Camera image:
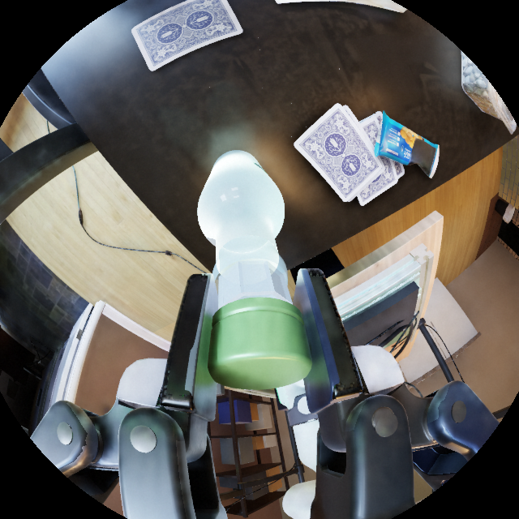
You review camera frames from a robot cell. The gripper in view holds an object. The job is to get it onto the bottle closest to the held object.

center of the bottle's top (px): (255, 315)
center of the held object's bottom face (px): (257, 326)
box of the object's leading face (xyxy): [211, 296, 303, 347]
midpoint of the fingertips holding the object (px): (255, 293)
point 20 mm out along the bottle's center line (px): (265, 381)
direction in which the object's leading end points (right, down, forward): [-0.05, -0.61, 0.79]
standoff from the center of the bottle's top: 1.9 mm
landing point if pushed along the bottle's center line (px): (256, 321)
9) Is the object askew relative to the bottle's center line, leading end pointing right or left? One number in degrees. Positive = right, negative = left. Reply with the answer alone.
+5
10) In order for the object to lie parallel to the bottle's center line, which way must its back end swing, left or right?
right
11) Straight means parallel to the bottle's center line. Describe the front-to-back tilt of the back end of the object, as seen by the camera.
Leaning toward the camera
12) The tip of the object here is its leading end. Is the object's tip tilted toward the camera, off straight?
No.
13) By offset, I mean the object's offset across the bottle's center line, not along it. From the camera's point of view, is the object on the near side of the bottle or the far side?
The far side.
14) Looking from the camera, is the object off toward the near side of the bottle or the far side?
Far side
